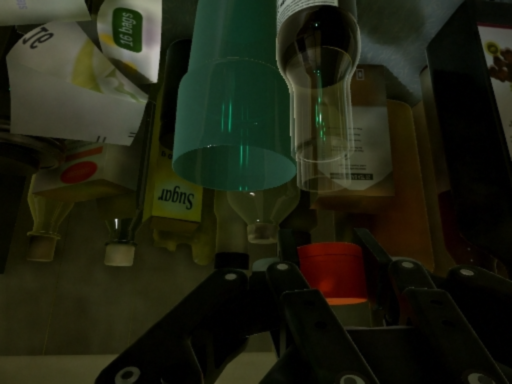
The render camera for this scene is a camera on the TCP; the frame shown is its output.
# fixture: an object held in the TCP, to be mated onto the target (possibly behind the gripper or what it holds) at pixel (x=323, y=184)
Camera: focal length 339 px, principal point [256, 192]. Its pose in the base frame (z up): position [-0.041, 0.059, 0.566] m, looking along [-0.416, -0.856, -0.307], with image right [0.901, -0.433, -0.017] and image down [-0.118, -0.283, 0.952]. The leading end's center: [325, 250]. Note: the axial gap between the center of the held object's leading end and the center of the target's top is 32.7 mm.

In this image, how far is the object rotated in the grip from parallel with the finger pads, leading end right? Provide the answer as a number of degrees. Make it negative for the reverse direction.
0
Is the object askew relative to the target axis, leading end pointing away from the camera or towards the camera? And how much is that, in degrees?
Away, 5°
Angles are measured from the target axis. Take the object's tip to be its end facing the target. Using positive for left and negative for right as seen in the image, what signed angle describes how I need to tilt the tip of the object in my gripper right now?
-3°
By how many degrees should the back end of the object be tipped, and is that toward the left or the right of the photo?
3°, toward the left.
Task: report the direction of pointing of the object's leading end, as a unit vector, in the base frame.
[-0.07, -0.08, -0.99]
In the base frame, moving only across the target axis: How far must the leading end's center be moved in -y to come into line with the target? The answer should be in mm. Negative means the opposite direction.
0.4
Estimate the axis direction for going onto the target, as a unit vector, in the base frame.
[0.00, 0.00, -1.00]
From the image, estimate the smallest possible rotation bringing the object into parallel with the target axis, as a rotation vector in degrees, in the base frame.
[5, -4, 0]
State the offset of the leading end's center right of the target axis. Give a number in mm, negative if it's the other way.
-0.4
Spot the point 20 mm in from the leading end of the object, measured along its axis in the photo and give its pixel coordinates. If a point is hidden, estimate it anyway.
[330, 296]
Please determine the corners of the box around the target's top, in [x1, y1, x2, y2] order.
[297, 174, 350, 192]
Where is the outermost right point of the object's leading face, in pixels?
[361, 248]
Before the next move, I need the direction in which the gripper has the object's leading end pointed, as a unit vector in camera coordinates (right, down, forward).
[-0.01, -0.92, 0.40]
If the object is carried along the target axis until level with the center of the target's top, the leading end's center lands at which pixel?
[322, 183]
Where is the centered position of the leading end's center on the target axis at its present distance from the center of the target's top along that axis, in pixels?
[326, 251]
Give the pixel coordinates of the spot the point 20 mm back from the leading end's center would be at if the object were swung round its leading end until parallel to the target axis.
[327, 296]
